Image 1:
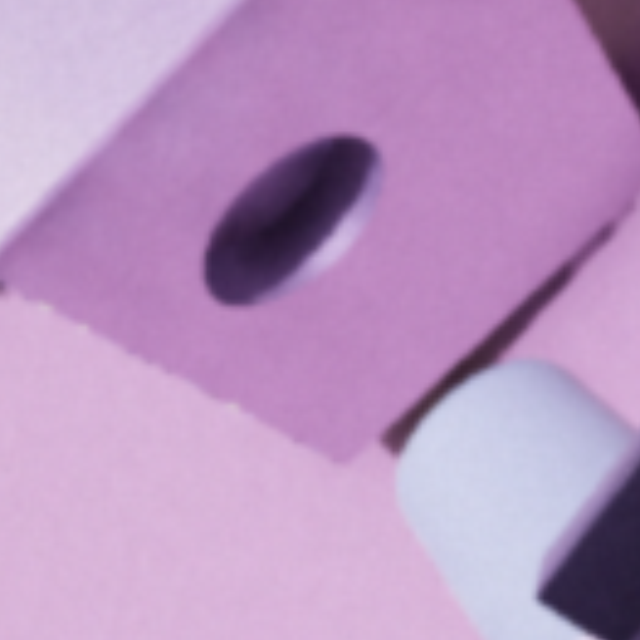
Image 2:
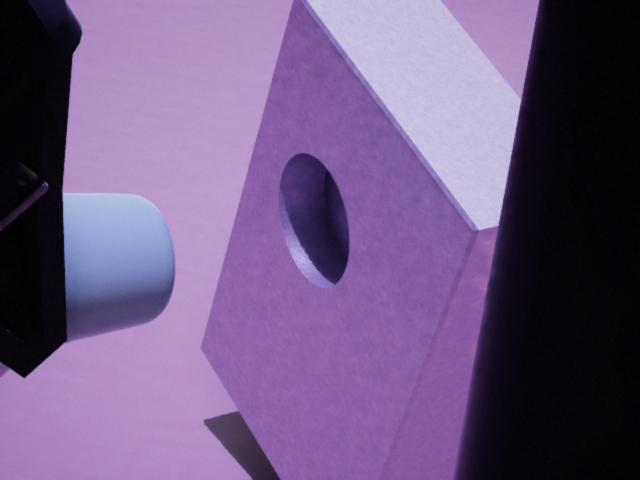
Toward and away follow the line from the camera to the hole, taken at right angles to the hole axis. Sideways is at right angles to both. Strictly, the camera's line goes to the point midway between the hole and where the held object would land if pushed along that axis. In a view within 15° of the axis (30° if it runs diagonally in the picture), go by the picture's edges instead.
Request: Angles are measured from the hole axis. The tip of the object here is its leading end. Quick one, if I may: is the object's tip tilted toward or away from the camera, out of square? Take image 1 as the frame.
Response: Away
